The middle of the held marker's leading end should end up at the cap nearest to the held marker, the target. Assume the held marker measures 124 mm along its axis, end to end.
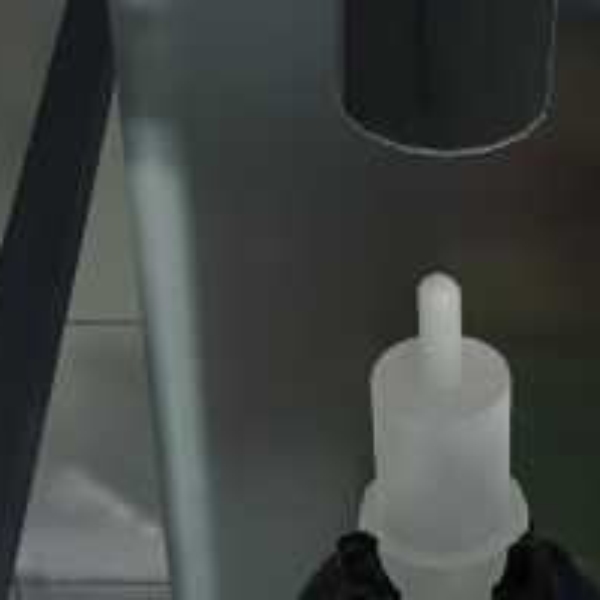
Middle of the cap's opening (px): (442, 96)
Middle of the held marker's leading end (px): (438, 277)
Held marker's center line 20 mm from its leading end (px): (445, 555)
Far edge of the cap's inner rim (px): (444, 47)
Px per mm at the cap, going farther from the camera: 11.7
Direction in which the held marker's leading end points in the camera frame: [-0.05, -0.82, -0.57]
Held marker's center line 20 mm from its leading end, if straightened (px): (425, 530)
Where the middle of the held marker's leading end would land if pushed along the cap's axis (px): (445, 129)
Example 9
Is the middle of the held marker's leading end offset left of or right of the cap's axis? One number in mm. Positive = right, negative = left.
0
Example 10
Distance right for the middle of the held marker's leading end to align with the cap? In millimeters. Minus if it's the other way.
0
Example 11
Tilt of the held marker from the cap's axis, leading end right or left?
Left
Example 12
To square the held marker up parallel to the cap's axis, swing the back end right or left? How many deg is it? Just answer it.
Left, 3°
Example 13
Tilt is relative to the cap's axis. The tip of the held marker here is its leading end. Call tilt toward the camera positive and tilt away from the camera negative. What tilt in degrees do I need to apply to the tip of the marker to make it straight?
+5°
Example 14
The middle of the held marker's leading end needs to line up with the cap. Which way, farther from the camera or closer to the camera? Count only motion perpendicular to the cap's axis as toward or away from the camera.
Farther
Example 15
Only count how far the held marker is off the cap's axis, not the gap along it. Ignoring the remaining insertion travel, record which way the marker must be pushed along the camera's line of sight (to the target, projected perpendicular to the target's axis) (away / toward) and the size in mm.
Away, 3 mm
